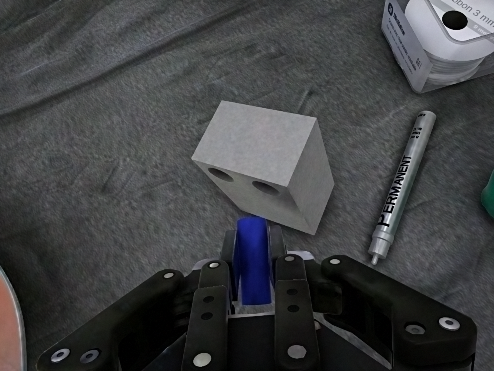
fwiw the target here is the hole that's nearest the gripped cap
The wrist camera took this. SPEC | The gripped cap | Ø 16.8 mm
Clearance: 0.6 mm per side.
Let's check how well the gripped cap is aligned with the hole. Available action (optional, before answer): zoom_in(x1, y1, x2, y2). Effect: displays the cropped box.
zoom_in(130, 130, 320, 320)
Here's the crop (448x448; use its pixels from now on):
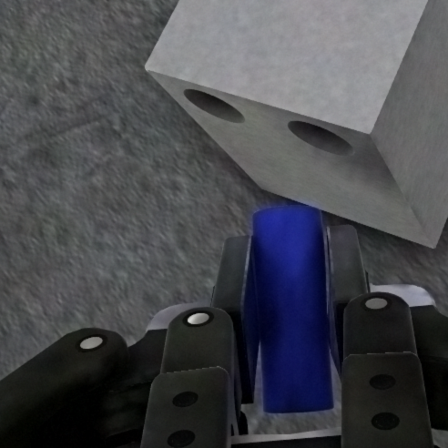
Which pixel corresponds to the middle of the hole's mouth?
(320, 138)
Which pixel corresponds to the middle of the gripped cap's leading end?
(286, 211)
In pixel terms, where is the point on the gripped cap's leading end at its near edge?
(289, 204)
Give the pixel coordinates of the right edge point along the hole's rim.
(354, 153)
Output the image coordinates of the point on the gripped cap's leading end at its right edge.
(321, 209)
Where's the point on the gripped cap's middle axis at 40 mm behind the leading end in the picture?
(297, 386)
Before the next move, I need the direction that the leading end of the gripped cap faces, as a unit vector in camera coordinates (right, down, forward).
[-0.06, -0.96, 0.27]
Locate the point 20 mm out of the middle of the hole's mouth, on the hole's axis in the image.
(288, 212)
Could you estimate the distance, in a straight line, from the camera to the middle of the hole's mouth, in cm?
20.2 cm
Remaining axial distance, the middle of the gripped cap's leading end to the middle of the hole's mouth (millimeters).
20.0 mm
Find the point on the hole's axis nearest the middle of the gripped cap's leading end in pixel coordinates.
(287, 212)
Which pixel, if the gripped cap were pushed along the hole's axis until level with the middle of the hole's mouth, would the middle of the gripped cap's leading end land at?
(319, 137)
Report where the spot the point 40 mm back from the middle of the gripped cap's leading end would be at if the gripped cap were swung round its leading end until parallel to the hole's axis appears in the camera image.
(215, 370)
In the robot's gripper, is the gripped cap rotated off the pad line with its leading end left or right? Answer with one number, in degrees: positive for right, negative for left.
1
